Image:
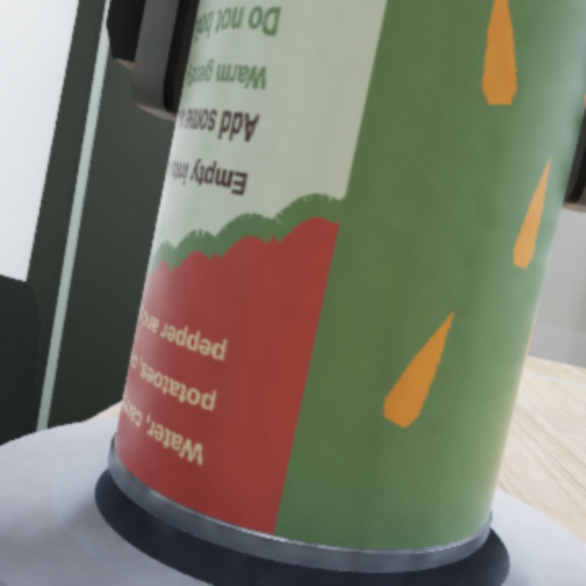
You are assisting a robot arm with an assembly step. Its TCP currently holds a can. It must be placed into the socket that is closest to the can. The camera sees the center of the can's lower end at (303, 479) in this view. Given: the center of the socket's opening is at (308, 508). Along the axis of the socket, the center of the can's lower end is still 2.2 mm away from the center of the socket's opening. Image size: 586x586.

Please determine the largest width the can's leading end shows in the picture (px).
386 px

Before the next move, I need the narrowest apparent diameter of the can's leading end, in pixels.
137 px

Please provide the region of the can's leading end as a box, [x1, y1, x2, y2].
[107, 418, 488, 573]

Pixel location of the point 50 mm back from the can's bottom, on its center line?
(363, 200)

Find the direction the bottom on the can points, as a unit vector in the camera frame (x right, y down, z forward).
[-0.21, 0.97, 0.07]

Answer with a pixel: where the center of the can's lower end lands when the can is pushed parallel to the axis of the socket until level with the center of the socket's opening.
(301, 491)

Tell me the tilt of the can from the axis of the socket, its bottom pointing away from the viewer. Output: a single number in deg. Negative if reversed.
2

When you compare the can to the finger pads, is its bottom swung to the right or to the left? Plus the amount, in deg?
0°

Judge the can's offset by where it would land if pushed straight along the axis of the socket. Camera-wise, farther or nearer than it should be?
Farther

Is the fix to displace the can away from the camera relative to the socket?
No

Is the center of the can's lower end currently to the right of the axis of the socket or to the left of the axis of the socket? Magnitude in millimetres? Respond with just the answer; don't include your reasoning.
left, 1.8 mm
